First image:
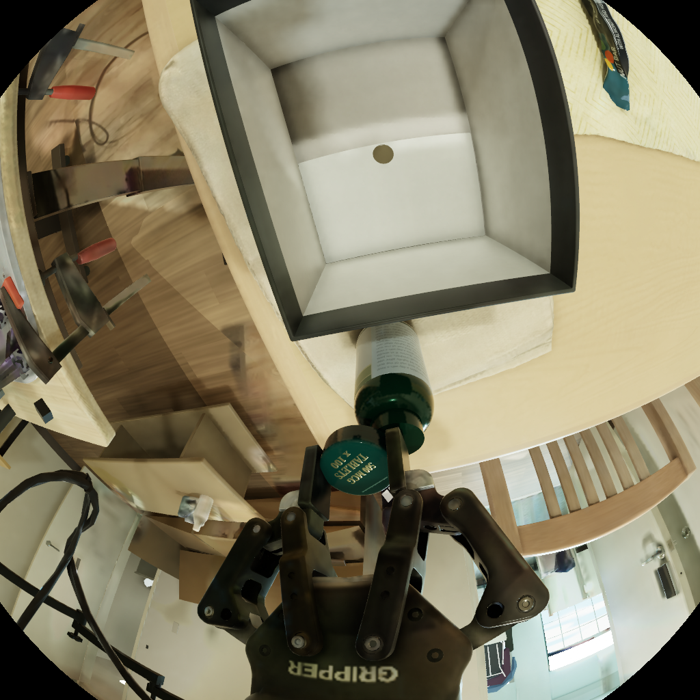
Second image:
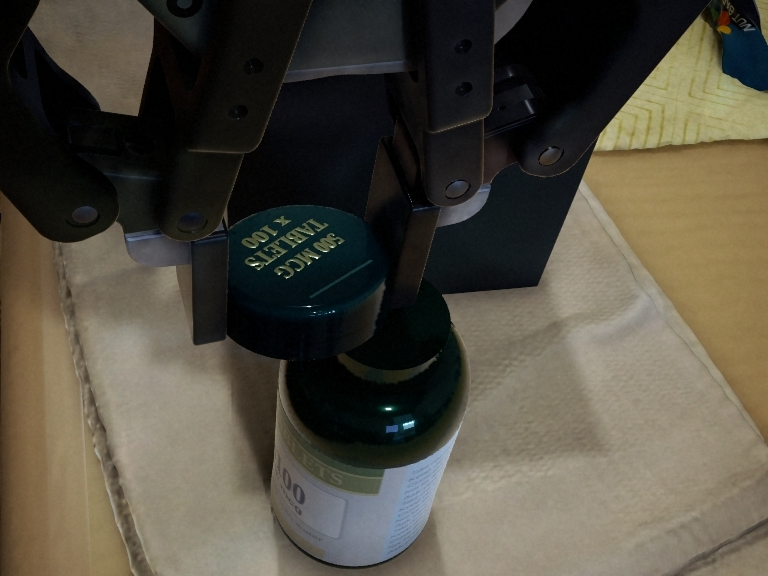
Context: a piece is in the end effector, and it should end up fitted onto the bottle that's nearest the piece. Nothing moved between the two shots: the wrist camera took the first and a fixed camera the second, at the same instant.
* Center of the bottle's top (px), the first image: [397, 441]
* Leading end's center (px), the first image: [360, 453]
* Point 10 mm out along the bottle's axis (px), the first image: [398, 455]
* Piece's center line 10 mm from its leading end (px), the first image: [358, 465]
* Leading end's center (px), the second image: [302, 301]
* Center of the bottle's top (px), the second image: [388, 315]
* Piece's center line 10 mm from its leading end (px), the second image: [301, 267]
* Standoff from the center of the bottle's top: 6.6 mm
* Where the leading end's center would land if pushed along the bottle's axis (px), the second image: [301, 318]
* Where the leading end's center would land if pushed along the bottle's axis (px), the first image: [360, 444]

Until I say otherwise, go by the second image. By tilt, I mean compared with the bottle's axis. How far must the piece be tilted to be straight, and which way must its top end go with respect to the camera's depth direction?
12 degrees, top end toward the camera

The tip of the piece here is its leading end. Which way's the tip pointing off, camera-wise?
Toward the camera.

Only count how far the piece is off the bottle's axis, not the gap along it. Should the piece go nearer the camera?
No

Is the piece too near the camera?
Yes

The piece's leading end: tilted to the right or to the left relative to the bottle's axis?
Right

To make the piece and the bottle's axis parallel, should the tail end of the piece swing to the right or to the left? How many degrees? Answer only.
Right, 6 degrees
